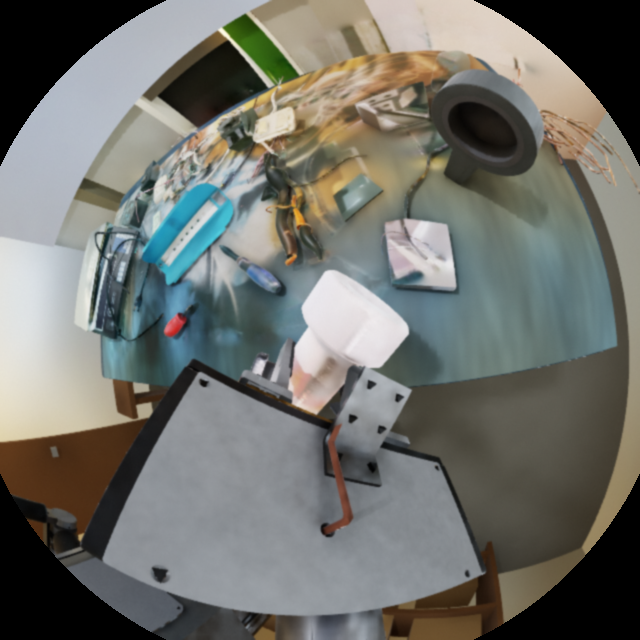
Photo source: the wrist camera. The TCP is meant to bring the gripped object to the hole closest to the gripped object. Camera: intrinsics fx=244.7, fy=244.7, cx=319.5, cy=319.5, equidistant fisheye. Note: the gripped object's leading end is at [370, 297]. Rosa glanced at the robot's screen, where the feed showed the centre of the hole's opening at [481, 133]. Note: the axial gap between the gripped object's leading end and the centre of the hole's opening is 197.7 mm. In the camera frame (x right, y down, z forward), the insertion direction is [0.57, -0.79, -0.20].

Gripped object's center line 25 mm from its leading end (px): [350, 325]
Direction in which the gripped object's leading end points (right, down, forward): [0.55, -0.78, -0.31]
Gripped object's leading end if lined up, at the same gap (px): [369, 296]
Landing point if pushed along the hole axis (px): [488, 124]
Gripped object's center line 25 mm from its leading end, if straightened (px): [349, 325]

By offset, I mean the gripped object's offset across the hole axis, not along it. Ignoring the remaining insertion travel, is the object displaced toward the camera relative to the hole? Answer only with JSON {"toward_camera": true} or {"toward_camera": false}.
{"toward_camera": true}

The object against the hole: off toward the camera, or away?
toward the camera

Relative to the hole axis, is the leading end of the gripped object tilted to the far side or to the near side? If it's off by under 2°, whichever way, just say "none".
Near side
